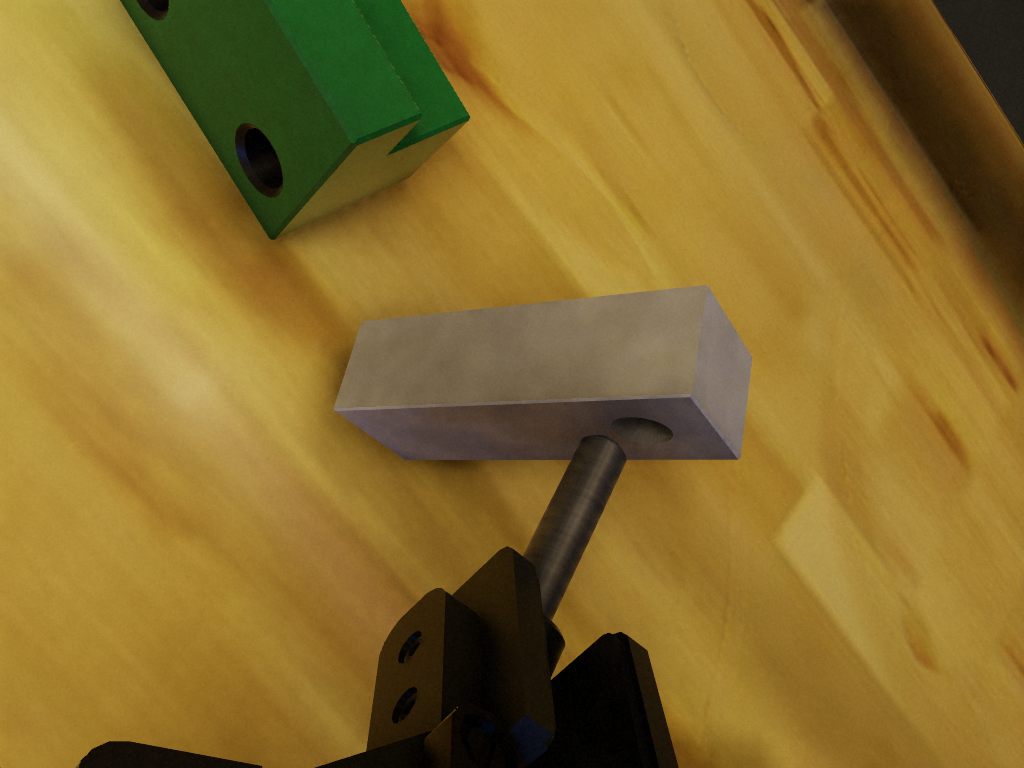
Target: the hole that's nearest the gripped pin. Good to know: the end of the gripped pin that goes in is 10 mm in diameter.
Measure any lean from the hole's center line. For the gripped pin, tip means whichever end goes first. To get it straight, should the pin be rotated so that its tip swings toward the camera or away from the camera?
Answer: Toward the camera
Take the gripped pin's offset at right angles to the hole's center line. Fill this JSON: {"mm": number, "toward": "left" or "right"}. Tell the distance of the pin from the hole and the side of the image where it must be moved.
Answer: {"mm": 6, "toward": "right"}
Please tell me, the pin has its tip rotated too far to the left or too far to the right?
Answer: Too far to the right.
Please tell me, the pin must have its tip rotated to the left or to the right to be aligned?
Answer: To the left.
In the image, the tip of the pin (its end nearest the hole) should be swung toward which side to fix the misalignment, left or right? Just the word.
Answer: left
